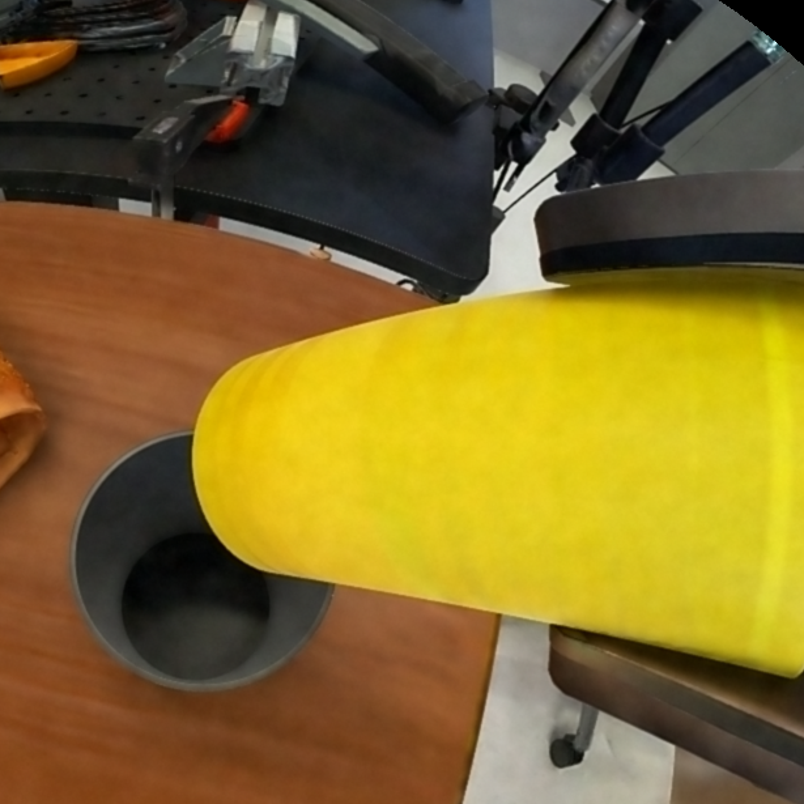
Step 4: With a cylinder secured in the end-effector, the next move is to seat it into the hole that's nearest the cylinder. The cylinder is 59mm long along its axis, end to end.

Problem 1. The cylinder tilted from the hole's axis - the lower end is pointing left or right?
Left
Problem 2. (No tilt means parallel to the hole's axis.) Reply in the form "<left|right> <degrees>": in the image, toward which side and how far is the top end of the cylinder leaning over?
right 34
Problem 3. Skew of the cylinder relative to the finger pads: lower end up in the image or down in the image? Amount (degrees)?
Down, 2 deg
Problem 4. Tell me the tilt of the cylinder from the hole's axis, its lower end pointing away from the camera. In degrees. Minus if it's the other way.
6
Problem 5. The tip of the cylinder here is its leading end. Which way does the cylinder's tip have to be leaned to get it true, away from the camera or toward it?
Toward
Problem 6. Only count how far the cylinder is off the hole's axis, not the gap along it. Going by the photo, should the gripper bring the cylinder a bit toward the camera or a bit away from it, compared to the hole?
A bit toward the camera, 11 mm.
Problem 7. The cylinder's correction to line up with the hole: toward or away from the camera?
Toward
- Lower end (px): (288, 462)
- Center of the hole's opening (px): (204, 552)
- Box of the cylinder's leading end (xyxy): [191, 354, 362, 572]
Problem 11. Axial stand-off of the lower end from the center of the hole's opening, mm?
Unclear from nearly end-on: roughly 12 to 23 mm. A look from the side would settle it.
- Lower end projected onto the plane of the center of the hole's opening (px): (266, 506)
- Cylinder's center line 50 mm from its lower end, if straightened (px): (469, 136)
